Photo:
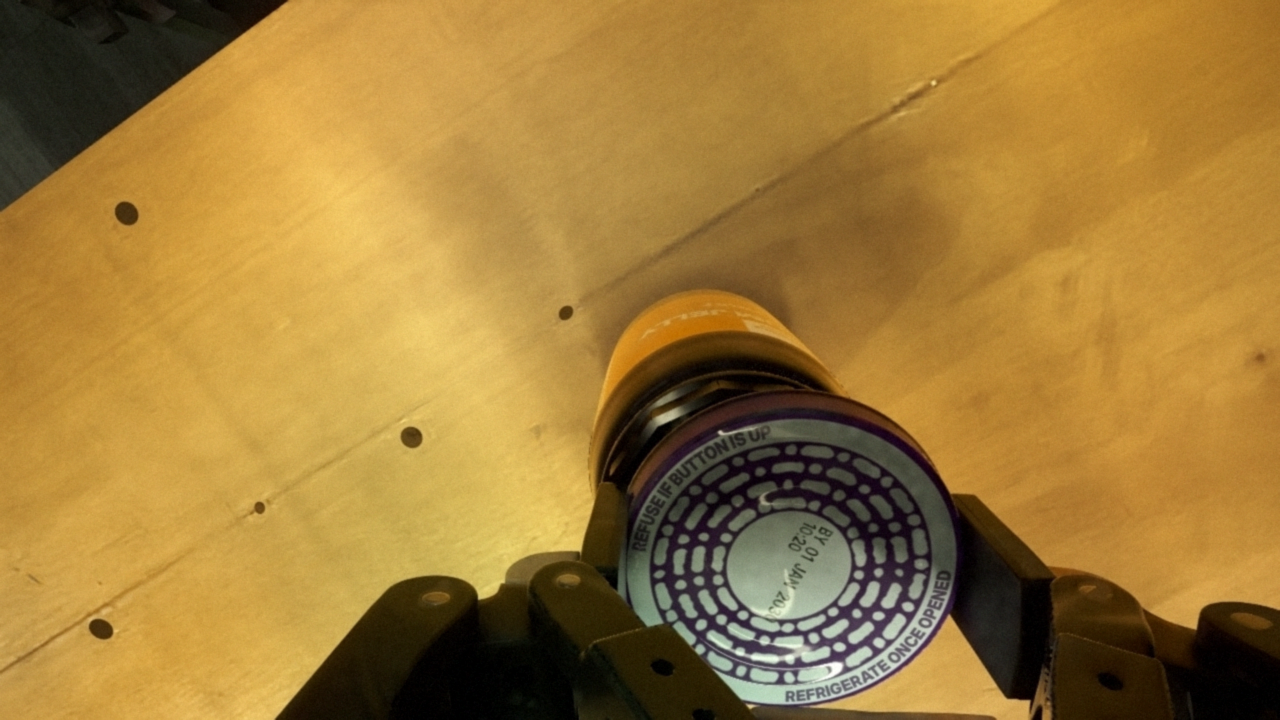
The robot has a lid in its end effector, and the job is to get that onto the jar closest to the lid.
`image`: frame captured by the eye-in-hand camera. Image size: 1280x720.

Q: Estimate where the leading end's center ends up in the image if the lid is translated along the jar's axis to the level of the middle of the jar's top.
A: (776, 527)
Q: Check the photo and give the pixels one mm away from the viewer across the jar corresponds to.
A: 4.4
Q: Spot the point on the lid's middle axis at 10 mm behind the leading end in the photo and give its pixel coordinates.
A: (790, 571)
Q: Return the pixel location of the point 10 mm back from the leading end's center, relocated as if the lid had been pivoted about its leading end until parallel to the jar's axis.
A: (791, 567)
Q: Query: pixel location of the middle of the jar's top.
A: (742, 523)
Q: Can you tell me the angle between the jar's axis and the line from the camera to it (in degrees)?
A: 25°
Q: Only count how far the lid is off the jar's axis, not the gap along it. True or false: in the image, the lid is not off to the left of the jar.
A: True
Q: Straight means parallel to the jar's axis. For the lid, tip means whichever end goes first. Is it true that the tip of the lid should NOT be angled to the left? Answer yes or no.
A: no
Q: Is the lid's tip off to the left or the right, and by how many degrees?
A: The right, 3°
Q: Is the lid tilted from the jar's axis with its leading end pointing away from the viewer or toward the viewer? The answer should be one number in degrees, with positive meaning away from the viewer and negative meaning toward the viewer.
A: -5
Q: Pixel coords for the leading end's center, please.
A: (782, 543)
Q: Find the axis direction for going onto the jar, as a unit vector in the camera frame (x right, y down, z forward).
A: [0.01, -0.21, 0.98]
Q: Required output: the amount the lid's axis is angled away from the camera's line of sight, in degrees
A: 32°
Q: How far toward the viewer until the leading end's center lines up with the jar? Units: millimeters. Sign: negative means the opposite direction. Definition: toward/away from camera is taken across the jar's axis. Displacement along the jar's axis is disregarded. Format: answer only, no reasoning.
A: 3.3
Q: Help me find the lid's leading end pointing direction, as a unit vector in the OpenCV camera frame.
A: [0.03, -0.30, 0.95]
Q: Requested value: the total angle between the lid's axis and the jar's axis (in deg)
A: 6°
